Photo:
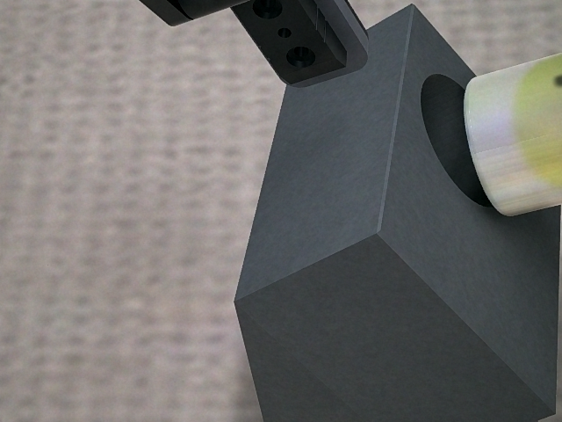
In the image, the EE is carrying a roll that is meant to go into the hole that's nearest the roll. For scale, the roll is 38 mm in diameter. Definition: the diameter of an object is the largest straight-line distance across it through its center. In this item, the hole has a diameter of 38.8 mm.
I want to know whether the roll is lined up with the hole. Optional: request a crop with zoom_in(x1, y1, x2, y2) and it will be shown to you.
zoom_in(242, 0, 562, 320)
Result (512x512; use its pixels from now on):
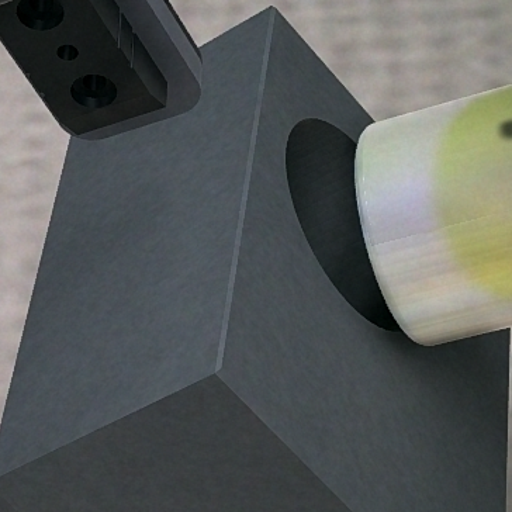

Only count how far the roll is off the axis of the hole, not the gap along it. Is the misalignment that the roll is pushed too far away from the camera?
Yes

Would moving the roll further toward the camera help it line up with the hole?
Yes

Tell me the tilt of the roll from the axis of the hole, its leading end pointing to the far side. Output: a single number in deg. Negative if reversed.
-8

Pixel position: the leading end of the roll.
(392, 237)

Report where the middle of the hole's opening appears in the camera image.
(355, 224)

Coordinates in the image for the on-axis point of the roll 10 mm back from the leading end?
(450, 222)

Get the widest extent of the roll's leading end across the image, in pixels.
228

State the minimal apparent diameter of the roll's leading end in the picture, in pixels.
62

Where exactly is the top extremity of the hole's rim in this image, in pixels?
(303, 119)

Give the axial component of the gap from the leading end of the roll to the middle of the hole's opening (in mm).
4.3

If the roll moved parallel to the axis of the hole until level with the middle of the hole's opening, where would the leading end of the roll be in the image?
(371, 247)
